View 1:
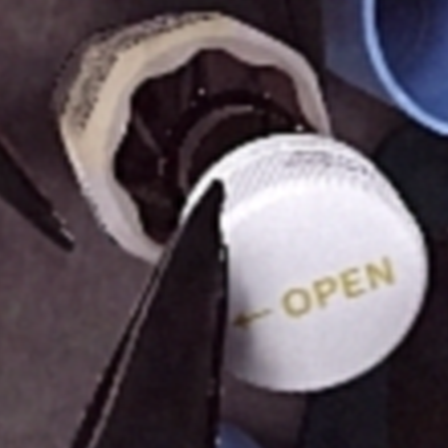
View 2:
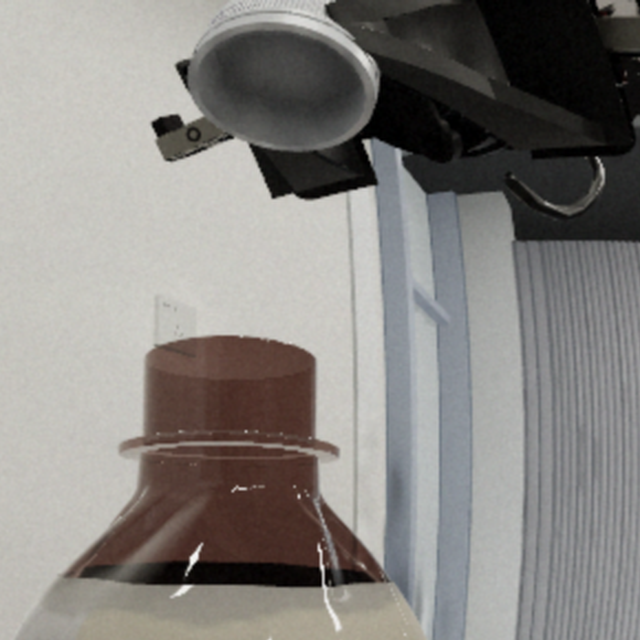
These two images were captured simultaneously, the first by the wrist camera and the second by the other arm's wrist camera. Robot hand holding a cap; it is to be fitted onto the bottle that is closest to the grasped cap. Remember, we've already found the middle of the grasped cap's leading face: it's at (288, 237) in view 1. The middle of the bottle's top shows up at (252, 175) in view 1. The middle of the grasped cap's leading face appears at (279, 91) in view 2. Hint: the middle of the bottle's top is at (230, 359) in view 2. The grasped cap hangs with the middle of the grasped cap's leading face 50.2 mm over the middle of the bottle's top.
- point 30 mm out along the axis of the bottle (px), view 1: (298, 203)
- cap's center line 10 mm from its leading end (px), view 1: (303, 273)
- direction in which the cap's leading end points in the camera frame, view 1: [-0.18, -0.41, 0.89]
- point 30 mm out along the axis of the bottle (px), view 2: (233, 188)
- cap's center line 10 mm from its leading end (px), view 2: (289, 62)
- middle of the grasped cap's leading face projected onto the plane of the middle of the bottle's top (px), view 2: (281, 356)
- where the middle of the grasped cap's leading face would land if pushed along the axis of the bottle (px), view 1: (214, 181)
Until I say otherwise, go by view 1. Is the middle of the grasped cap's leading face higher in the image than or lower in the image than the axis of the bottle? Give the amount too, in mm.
1 mm lower
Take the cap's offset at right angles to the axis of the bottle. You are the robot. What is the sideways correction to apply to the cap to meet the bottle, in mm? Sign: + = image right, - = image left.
+7 mm
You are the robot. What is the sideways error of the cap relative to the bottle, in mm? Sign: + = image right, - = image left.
-7 mm
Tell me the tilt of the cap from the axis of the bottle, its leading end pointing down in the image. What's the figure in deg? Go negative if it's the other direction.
-14.1
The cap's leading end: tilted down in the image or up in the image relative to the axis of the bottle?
up
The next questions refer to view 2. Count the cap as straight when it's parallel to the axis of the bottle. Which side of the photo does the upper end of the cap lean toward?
The right.
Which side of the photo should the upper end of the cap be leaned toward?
The left.
